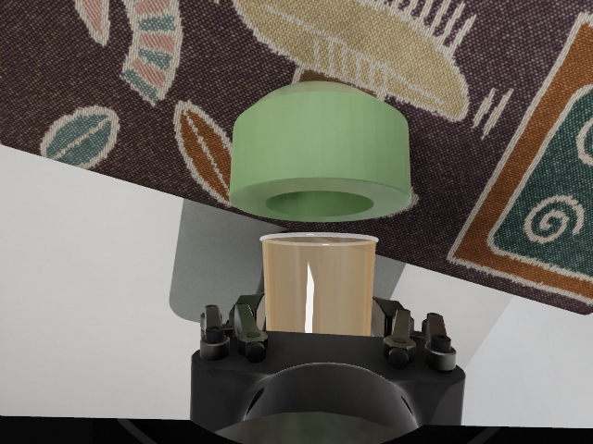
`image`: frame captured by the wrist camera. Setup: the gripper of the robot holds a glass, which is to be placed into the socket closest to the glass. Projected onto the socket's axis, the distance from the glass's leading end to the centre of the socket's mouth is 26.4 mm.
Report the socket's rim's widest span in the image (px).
109 px
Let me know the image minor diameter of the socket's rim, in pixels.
26 px
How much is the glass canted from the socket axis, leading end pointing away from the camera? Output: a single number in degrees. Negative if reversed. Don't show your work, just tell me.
-3
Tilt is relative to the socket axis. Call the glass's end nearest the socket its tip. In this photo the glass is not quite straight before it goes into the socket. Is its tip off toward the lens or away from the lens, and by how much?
Toward the lens, 3°
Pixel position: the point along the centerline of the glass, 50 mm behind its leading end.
[317, 321]
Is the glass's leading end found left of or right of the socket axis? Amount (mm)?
0.0 mm
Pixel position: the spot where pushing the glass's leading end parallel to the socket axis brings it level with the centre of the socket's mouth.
[318, 196]
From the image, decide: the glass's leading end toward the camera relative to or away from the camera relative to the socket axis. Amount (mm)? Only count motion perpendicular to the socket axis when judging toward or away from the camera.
Hard to tell from this view: somewhere between 33.0 mm toward and 21.0 mm toward. I'd look again from closer, or from another side.
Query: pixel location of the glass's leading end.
[318, 238]
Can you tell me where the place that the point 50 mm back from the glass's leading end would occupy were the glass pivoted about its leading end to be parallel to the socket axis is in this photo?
[317, 322]
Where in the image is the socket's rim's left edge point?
[265, 205]
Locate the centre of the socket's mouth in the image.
[318, 205]
